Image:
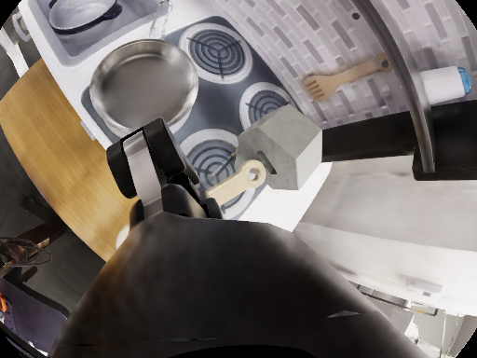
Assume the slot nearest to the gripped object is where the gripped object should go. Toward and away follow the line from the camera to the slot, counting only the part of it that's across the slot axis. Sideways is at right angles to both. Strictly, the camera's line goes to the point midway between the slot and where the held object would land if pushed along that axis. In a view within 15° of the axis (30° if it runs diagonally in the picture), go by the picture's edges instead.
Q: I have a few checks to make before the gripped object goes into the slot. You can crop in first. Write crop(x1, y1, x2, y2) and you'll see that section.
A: crop(190, 130, 290, 230)
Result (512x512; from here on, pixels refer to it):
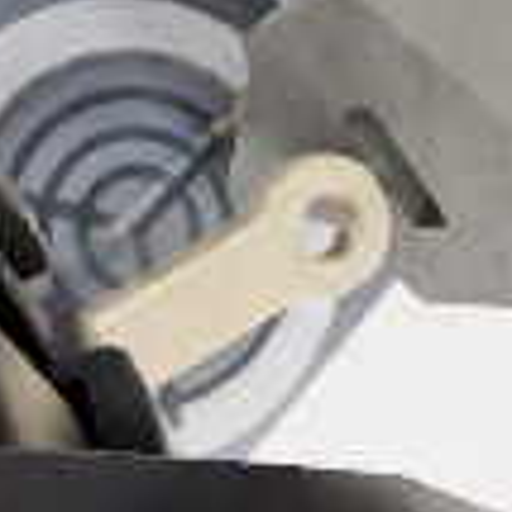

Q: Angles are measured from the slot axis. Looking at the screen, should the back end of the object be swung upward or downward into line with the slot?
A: downward

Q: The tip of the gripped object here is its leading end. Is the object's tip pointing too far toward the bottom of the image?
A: Yes

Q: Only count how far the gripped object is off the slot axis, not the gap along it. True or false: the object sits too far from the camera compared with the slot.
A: True

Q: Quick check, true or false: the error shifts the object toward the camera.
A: False

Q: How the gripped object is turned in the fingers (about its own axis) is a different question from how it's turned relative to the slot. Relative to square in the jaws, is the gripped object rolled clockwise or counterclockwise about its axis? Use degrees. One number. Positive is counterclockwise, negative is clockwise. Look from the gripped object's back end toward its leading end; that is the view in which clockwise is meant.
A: -3
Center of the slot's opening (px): (394, 170)
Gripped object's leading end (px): (373, 193)
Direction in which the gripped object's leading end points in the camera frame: [0.81, -0.48, 0.35]
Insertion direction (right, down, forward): [0.68, -0.64, 0.36]
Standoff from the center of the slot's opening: 1.5 mm
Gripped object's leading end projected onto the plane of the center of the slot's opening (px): (378, 188)
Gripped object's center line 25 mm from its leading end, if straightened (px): (289, 275)
